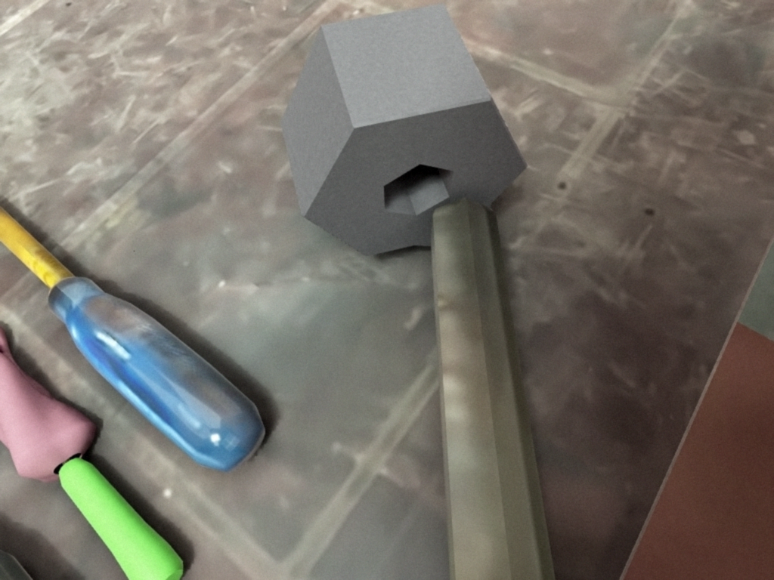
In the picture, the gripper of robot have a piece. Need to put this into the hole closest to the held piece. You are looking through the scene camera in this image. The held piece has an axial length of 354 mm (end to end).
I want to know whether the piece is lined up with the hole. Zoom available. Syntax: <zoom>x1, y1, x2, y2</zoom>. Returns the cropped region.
<zoom>310, 140, 640, 470</zoom>
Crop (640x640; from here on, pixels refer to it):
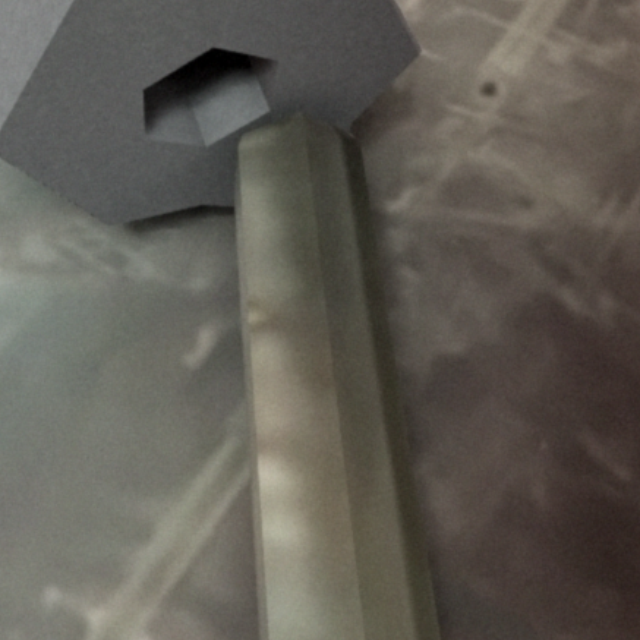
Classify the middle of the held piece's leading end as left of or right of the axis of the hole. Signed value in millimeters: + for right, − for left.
9.1
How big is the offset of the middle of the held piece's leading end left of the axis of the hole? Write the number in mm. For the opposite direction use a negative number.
-9.1
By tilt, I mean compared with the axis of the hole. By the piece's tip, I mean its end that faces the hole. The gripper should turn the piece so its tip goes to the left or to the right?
So the tip goes to the left.
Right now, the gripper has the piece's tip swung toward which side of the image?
Right
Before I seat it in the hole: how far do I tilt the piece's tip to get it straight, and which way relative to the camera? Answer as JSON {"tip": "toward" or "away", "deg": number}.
{"tip": "toward", "deg": 12}
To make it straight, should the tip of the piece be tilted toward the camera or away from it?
The tip should be tilted 12° toward the camera.
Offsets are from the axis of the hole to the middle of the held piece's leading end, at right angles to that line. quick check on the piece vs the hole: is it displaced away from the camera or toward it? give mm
away from the camera, 18.4 mm
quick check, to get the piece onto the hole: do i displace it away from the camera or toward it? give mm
toward the camera, 18.4 mm
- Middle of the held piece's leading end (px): [293, 155]
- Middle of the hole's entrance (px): [209, 100]
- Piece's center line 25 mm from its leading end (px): [307, 278]
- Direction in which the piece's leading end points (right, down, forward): [0.01, -0.82, 0.57]
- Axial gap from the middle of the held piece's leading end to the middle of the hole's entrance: 3.2 mm
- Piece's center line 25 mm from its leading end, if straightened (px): [346, 285]
